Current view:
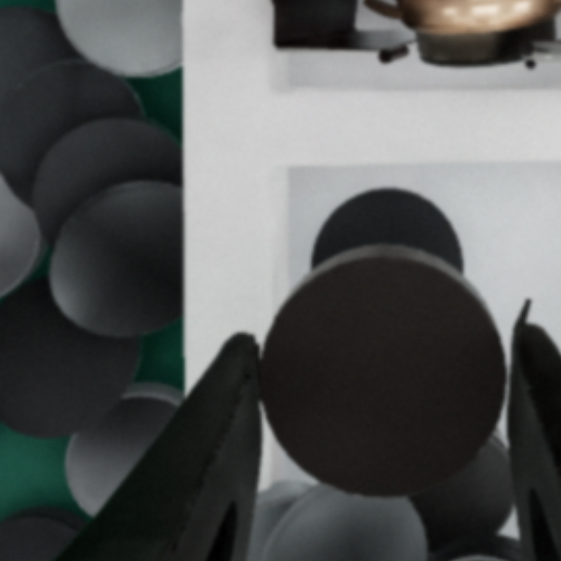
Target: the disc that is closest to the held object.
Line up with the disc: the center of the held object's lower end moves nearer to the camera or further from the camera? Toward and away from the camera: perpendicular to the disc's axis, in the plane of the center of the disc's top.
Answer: further
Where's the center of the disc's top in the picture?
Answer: (388, 269)
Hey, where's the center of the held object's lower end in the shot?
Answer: (384, 356)
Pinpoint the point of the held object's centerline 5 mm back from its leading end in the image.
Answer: (383, 373)
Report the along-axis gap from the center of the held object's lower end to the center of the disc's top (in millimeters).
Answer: 76.7
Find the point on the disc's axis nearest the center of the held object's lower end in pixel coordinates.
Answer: (420, 438)
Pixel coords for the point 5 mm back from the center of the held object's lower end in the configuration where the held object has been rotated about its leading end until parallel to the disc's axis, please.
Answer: (386, 372)
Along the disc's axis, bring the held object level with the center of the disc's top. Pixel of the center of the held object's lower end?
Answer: (367, 221)
